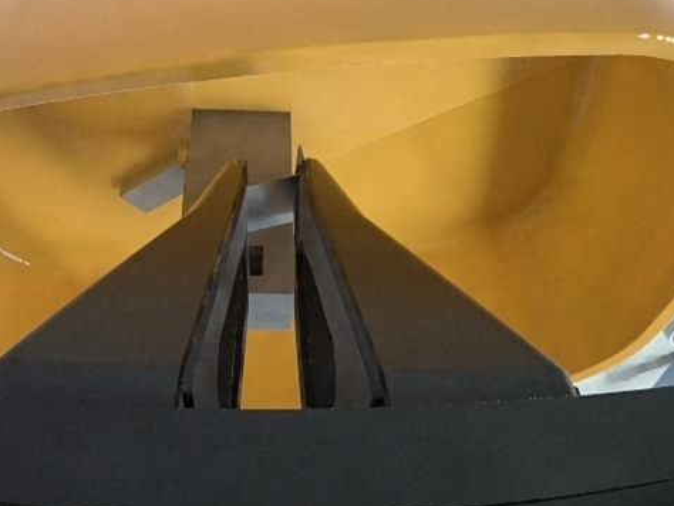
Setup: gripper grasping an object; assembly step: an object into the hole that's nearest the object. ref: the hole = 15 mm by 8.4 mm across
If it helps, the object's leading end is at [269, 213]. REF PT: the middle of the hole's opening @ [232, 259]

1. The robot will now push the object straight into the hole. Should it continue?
No. Tilt the object's rear end 15° further from the camera, pivoting on its leading end. Turn it 15° clockwise, as seen from its rear end. Shift the object 8 mm to the left and 4 mm nearer to the camera. Then push it straight in.
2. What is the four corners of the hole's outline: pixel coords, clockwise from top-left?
[201, 244], [263, 245], [263, 275], [199, 274]
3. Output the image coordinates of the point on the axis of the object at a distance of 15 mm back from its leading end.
[270, 188]
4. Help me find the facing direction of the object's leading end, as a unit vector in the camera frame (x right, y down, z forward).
[-0.09, 0.32, 0.94]
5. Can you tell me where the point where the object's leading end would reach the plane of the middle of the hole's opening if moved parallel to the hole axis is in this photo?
[266, 246]
